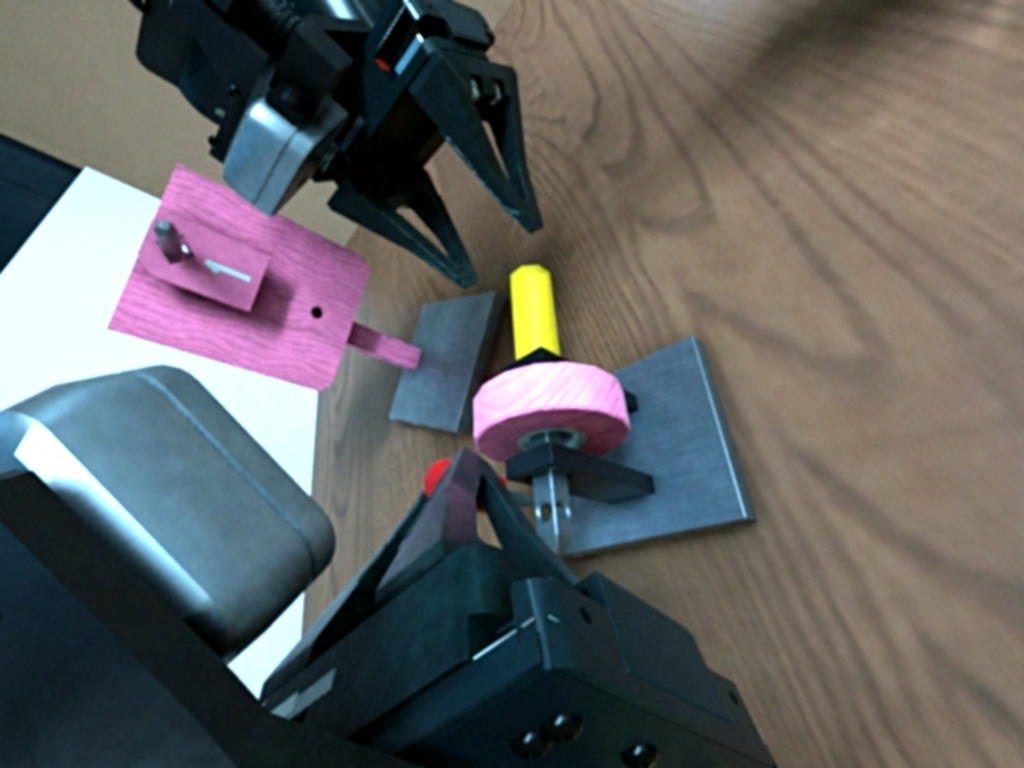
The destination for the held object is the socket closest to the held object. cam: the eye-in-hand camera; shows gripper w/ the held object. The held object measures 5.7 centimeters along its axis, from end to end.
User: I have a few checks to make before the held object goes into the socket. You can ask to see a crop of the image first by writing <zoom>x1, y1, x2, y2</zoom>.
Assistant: <zoom>490, 450, 590, 550</zoom>
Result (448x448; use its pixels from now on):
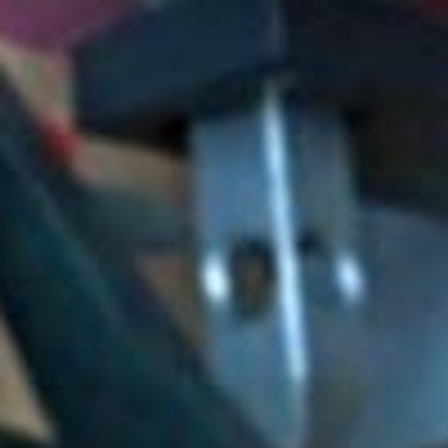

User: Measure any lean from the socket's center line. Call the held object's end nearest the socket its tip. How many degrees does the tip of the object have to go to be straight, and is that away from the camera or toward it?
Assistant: 10°, toward the camera

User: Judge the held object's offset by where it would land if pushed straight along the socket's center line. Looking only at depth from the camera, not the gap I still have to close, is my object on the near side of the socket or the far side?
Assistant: It's on the far side.

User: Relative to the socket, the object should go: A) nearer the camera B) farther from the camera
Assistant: A
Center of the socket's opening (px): [243, 276]
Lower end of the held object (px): [188, 235]
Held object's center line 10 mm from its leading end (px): [127, 221]
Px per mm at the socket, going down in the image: 11.0
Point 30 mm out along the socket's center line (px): [6, 230]
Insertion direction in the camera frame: [0.72, 0.30, 0.62]
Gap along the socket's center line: 2.3 mm
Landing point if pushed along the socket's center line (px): [204, 238]
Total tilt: 10°
